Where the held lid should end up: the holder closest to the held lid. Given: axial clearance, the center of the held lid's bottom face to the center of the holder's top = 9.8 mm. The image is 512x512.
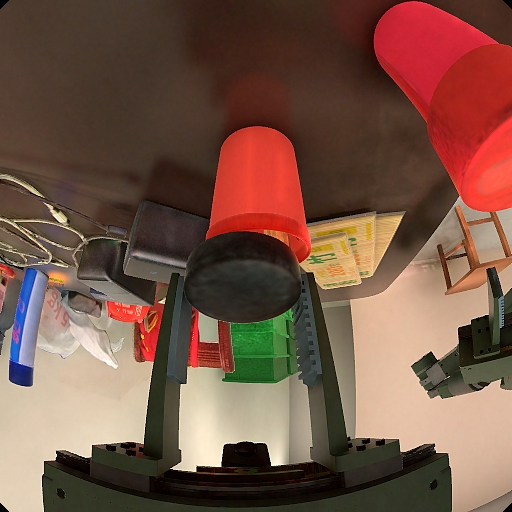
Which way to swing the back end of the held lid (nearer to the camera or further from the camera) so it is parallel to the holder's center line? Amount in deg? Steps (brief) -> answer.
If it were straight, the held lid would be seen about 71° from end-on
It's seen about 51° from end-on
Its back end leans 71 - 51 = 20° nearer to the camera, so its leading end points further from the camera
Answer: Further, 20 degrees
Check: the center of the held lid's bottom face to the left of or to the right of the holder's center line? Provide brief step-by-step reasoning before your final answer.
Leading end at (242, 274), holder at (258, 254)
Gap along the axis ≈ 9.8 mm
Pushed straight on, it lands at (243, 254)
Its miss has a component of 15.0 px to the left
Scale that way ≈ 2.11 px/mm
Offset = 15.0 / 2.11 = 7.1 mm
Answer: Left
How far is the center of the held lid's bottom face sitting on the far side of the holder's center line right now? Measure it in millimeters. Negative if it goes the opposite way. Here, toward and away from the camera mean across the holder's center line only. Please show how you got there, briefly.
Leading end at (242, 274), holder at (258, 254)
Gap along the axis ≈ 9.8 mm
Pushed straight on, it lands at (243, 254)
Its miss has a component of 0.5 px further from the camera
Scale that way ≈ 0.85 px/mm
Offset = 0.5 / 0.85 = 0.6 mm
Answer: +0.6
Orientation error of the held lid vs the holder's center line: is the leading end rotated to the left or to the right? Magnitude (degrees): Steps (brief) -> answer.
Leading end at (242, 274)
10 mm back along its center line: (242, 292)
If it were straight, that would be at (242, 295)
The difference has a component of 0.6 px to the right
At about 2.26 px/mm, that's 0.6 / 2.26 = 0.3 mm
Its back end leans asin(0.3 / 10) = 2° that way, so its leading end points to the left
Answer: Left, 2 degrees
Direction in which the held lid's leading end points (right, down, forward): [-0.04, -0.73, 0.69]
